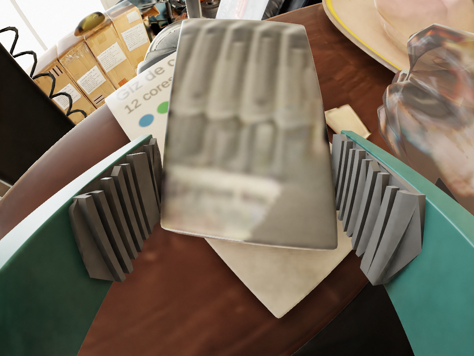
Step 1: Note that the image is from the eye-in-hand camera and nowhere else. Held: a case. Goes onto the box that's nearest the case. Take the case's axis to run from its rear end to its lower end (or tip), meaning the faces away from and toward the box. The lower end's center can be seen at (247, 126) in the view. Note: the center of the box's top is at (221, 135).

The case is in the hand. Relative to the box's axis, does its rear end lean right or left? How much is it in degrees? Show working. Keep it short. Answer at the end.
Lower end at (247, 126)
10 mm back along its center line: (246, 115)
If it were straight, that would be at (246, 111)
The difference has a component of 0.9 px left
At about 2.67 px/mm, that's 0.9 / 2.67 = 0.3 mm
Its rear end leans asin(0.3 / 10) = 2° that way, so its lower end points right
=> 2° left

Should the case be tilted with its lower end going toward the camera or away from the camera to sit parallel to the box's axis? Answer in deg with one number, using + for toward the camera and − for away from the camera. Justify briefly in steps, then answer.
Lower end at (247, 126)
10 mm back along its center line: (246, 115)
If it were straight, that would be at (246, 111)
The difference has a component of 3.8 px toward the camera
At about 2.09 px/mm, that's 3.8 / 2.09 = 1.8 mm
Its rear end leans asin(1.8 / 10) = 10° that way, so its lower end points away from the camera
=> 10

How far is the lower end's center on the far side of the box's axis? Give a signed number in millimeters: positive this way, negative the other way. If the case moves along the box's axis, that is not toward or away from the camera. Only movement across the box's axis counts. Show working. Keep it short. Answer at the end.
Lower end at (247, 126), box at (221, 135)
Gap along the axis ≈ 23.5 mm
Pushed straight on, it lands at (248, 153)
Its miss has a component of 21.9 px toward the camera
Scale that way ≈ 1.67 px/mm
Offset = 21.9 / 1.67 = 13.1 mm
=> -13.1

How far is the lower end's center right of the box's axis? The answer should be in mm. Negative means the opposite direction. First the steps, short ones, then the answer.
Lower end at (247, 126), box at (221, 135)
Gap along the axis ≈ 23.5 mm
Pushed straight on, it lands at (248, 153)
Its miss has a component of 24.2 px right
Scale that way ≈ 1.95 px/mm
Offset = 24.2 / 1.95 = 12.4 mm
=> 12.4

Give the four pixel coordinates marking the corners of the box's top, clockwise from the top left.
(103, 98), (195, 39), (391, 201), (274, 327)

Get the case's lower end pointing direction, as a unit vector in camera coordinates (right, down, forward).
[0.07, 0.20, 0.98]

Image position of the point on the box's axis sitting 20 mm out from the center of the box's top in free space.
(215, 112)

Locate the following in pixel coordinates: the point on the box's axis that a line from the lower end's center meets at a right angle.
(214, 107)
